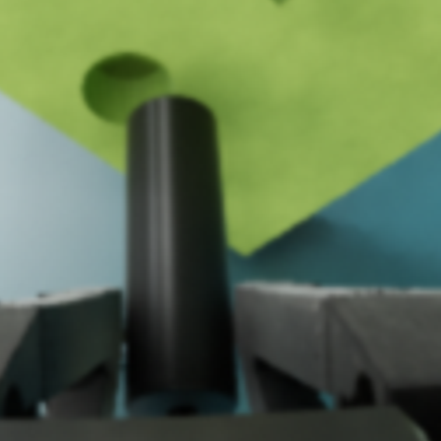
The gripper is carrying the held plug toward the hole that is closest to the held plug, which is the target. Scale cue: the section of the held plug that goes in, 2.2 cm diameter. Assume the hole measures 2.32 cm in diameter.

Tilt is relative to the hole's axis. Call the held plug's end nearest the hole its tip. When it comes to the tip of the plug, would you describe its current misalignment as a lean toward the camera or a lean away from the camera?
Toward
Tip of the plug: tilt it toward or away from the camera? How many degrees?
Away, 8°
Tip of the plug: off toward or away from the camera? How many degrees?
Toward, 8°
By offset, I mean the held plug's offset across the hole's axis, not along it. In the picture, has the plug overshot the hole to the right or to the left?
It has overshot to the right.
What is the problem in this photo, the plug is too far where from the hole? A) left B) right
B
